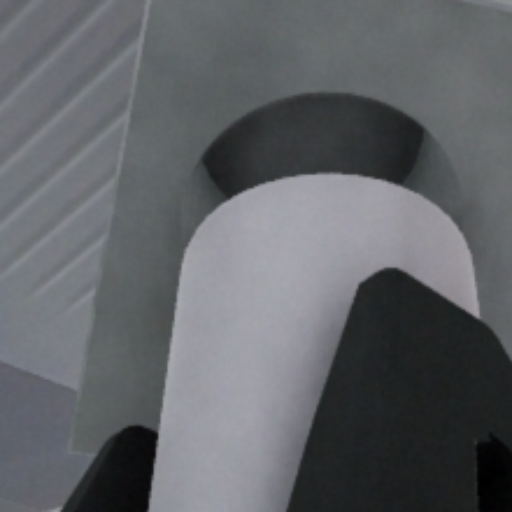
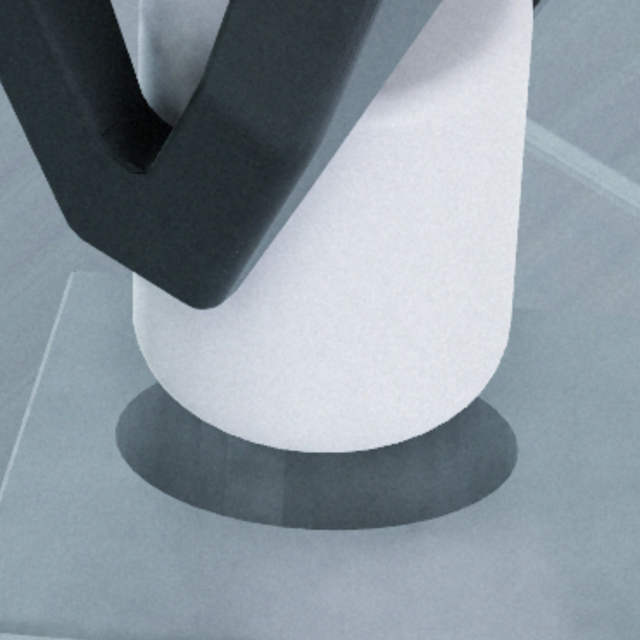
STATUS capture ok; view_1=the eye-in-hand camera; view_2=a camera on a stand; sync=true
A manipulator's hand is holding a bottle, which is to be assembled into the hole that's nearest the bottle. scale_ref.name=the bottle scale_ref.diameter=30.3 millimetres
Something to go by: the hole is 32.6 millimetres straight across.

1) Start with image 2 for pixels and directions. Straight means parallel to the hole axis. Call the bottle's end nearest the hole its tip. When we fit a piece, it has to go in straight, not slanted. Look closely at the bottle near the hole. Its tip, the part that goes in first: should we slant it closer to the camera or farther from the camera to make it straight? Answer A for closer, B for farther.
A
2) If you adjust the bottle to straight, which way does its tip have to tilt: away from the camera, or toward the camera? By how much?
Toward the camera, 20 degrees
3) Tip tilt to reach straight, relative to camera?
20° toward the camera.
